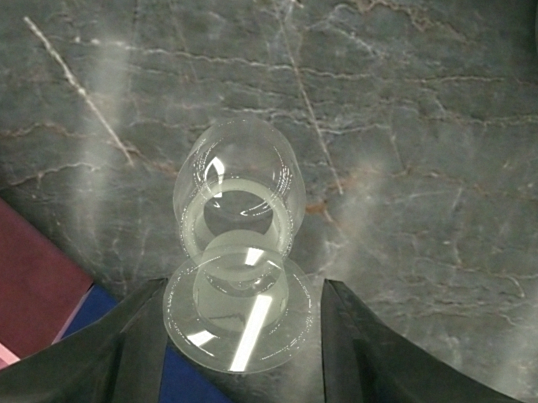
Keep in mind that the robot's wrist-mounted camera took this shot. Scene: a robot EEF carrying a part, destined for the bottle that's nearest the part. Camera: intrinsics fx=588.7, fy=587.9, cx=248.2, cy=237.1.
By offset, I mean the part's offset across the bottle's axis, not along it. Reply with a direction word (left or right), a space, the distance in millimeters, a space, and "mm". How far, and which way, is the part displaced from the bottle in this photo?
right 2.2 mm

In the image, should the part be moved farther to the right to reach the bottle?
No

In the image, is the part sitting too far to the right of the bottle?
Yes

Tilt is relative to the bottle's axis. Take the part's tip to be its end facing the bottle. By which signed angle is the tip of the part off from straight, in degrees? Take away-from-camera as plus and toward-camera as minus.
-10°

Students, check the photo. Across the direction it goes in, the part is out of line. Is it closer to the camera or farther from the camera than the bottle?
Farther

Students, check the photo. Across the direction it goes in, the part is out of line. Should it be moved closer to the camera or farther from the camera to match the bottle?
Closer
